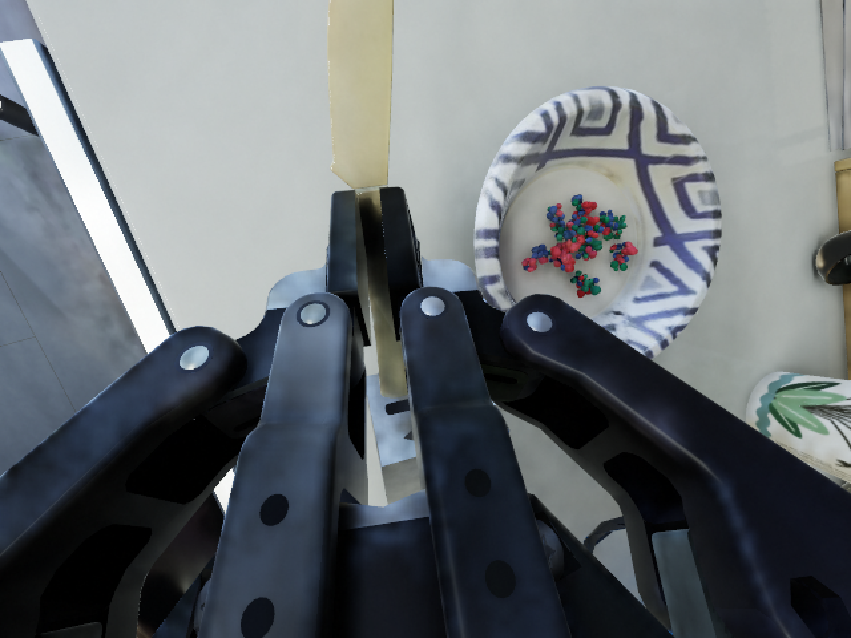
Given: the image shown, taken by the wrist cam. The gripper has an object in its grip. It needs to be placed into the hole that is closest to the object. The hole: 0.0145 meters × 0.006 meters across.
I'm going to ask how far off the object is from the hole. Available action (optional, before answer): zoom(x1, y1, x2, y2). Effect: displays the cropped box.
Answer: zoom(340, 320, 480, 460)
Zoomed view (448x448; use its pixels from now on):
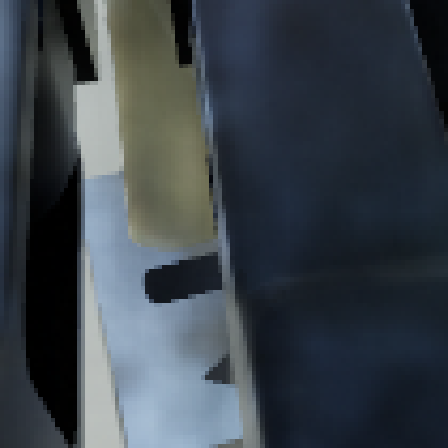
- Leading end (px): (178, 245)
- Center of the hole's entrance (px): (195, 276)
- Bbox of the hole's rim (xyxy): [143, 249, 247, 304]
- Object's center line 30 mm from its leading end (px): (161, 59)
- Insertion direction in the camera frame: [-0.02, 0.74, 0.67]
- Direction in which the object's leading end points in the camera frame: [0.02, 0.84, 0.55]
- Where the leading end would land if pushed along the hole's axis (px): (181, 295)

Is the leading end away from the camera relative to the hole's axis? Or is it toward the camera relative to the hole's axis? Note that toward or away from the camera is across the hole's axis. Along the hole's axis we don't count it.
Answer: Toward

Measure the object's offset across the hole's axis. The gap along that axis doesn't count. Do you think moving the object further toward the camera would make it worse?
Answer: Yes

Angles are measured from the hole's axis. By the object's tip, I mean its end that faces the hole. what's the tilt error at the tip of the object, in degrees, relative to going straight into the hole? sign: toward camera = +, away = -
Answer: +9°

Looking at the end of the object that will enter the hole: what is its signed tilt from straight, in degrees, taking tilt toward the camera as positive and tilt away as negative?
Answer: 9°
